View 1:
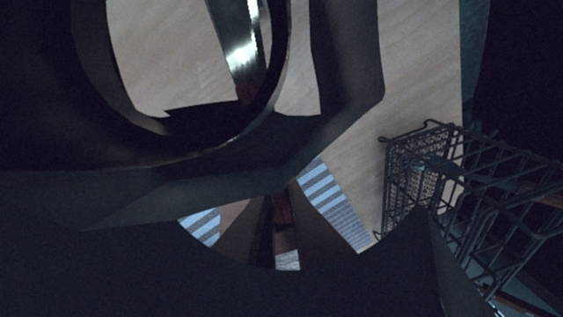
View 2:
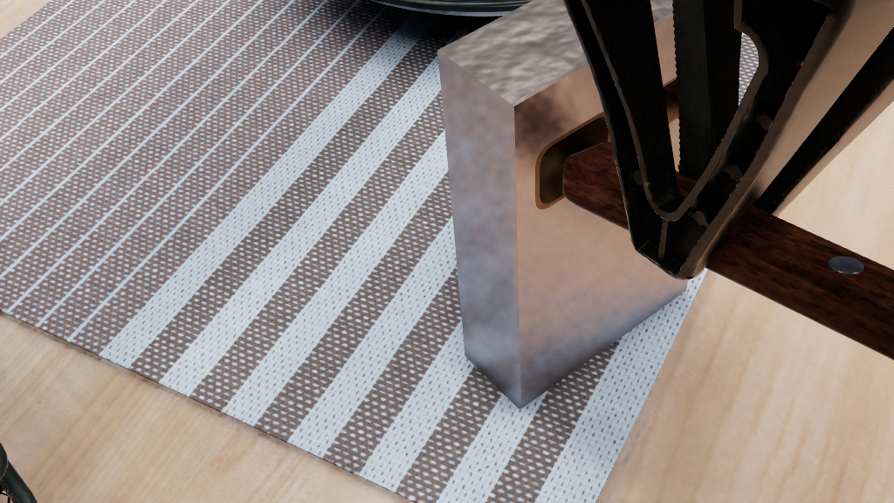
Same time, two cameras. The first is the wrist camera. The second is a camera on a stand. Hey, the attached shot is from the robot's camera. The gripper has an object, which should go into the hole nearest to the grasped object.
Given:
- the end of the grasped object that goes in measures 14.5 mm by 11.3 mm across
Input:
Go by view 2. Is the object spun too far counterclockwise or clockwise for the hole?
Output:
Clockwise
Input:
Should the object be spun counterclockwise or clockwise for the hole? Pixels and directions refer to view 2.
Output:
Counterclockwise
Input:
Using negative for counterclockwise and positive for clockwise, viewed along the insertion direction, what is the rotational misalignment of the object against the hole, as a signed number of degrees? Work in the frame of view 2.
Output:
+12°
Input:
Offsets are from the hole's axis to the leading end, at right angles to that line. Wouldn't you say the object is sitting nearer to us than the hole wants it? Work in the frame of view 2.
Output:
Yes
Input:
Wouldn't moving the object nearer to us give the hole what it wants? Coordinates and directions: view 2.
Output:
No
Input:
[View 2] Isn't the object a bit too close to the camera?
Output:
Yes
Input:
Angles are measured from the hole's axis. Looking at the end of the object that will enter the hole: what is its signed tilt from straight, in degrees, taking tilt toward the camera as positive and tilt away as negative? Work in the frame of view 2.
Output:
-8°
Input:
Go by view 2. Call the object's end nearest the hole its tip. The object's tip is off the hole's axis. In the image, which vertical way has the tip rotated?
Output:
Down
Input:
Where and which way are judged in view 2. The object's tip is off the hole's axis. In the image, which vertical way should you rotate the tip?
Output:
Up
